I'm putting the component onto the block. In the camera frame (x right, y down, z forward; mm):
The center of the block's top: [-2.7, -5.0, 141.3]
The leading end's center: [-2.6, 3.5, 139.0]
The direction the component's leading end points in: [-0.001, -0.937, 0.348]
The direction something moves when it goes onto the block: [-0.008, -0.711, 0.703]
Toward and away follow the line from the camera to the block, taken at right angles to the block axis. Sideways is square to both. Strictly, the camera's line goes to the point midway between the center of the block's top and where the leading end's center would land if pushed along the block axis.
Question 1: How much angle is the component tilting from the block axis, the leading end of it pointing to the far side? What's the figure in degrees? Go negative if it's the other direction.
-24.3
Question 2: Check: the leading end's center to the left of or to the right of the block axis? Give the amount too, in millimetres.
0 mm
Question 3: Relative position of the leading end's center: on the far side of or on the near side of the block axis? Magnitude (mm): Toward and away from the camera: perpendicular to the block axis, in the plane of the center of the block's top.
4 mm to the far side
